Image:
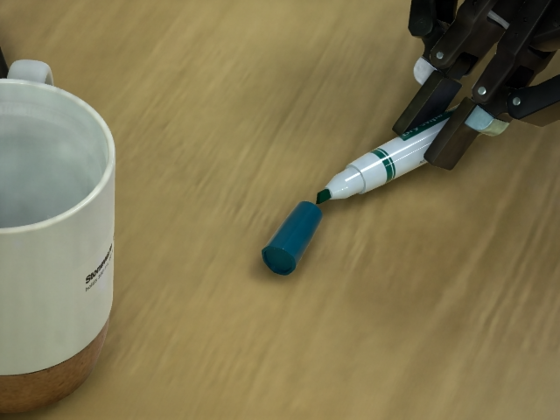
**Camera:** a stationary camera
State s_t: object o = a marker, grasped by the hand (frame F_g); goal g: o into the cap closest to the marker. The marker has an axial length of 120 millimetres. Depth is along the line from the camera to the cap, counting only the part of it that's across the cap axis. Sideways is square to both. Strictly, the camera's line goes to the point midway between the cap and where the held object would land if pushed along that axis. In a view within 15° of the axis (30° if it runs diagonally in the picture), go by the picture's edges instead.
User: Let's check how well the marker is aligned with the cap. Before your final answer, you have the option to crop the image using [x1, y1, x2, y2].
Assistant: [280, 140, 380, 240]
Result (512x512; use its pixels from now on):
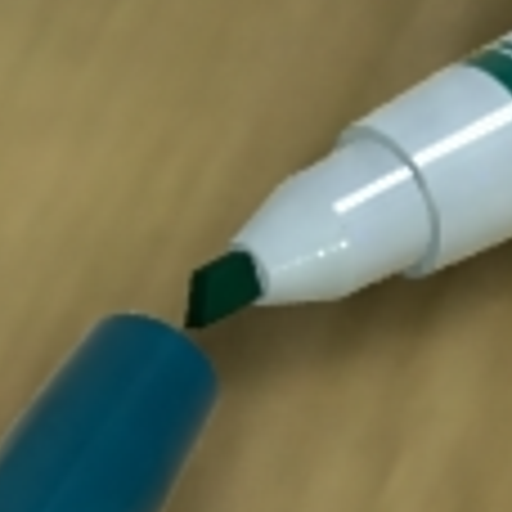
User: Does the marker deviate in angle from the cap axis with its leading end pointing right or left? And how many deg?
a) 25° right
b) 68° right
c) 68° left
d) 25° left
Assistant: d
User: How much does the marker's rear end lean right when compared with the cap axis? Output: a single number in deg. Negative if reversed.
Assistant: 25
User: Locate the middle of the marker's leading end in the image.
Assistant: [188, 315]
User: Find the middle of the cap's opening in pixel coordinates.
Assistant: [150, 372]
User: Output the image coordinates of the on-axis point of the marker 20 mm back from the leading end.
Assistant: [351, 230]
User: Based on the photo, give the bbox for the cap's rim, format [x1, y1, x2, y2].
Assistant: [86, 316, 215, 427]
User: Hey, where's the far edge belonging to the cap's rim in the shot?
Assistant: [124, 411]
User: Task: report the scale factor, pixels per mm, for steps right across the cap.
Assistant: 10.9
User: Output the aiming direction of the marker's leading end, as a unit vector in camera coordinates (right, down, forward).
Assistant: [-0.77, 0.40, -0.49]
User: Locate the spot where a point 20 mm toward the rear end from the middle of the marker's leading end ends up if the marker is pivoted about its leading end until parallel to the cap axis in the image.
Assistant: [275, 183]
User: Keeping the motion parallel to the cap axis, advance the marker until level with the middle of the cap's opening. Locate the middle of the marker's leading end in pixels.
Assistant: [153, 368]
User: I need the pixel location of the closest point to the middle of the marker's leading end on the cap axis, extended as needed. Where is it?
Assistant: [185, 319]
